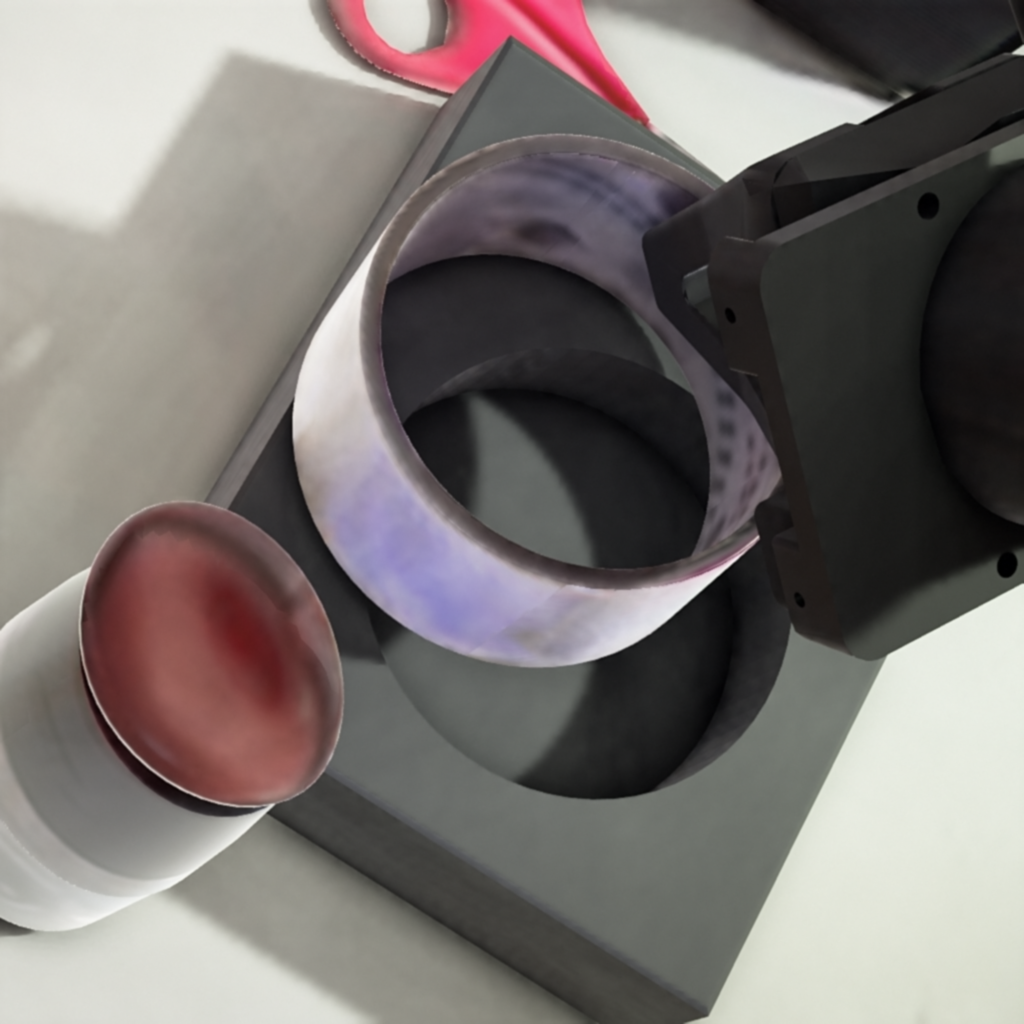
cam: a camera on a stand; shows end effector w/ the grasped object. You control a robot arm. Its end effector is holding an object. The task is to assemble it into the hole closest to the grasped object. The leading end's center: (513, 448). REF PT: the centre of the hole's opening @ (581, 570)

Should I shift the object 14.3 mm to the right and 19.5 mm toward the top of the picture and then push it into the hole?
No. That move goes the wrong way. Swing the object's rear end 2° to the right and 5° toward the bottom of the picture, pivoting on its leading end. Move the object 14.3 mm to the right and 19.5 mm toward the bottom of the picture. Then push it straight in.
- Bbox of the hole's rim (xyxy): [360, 348, 792, 799]
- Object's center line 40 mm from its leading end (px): (591, 363)
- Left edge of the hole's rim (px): (360, 550)
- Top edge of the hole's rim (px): (580, 348)
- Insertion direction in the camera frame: [-0.35, 0.24, 0.90]
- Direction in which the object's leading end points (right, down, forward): [-0.32, 0.33, 0.89]
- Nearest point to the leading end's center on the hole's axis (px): (591, 564)
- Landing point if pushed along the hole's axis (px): (504, 455)
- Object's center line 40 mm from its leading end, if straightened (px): (600, 384)
